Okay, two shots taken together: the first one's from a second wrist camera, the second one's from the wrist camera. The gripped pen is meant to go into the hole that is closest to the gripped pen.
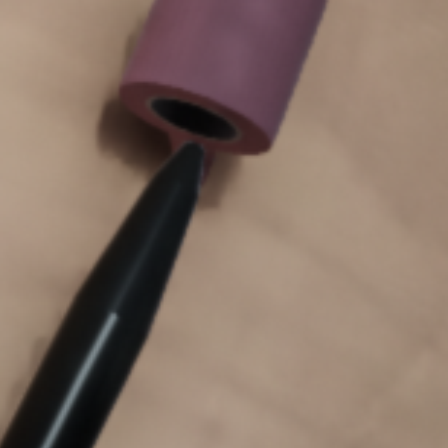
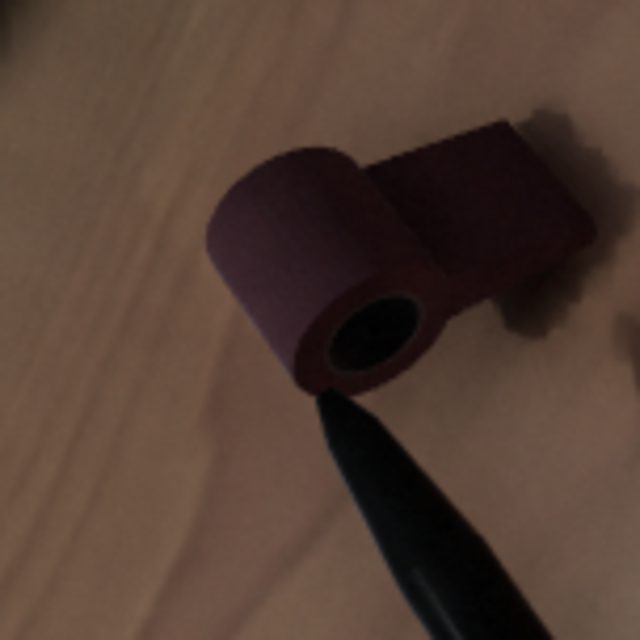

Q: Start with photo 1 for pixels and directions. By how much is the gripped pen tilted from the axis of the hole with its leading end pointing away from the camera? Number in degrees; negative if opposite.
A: -1
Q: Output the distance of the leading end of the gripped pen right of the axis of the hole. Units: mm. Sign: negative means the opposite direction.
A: 1.2
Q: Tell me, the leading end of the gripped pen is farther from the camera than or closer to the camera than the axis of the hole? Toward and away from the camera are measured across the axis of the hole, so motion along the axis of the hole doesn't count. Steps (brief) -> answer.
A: Photo 1: leading end at [196, 143], hole at [193, 119]
Photo 2: leading end at [324, 392], hole at [374, 334]
Let g be the gap along the axis, d the offset away from photo 1's camera, and s the offset to the right in photo 1
s ≈ 1.2 mm
In photo 1 it looks 2.2 mm out along the axis: 0.95 g + 0.3 d = 2.2
In photo 2 it looks -6.6 mm across the axis (right is positive): 0.9 d + 0.44 s = -6.6
Solving: g = 4.8 mm, d = -7.9 mm
Final answer: Closer
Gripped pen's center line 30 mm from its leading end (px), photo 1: [65, 411]
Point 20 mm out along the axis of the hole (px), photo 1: [125, 291]
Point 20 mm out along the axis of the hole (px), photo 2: [489, 489]
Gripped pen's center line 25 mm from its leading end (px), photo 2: [476, 613]
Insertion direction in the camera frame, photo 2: [-0.57, -0.69, 0.44]
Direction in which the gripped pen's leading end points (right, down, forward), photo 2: [-0.58, -0.73, 0.37]
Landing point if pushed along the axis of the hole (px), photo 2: [298, 355]
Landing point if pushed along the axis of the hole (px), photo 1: [213, 101]
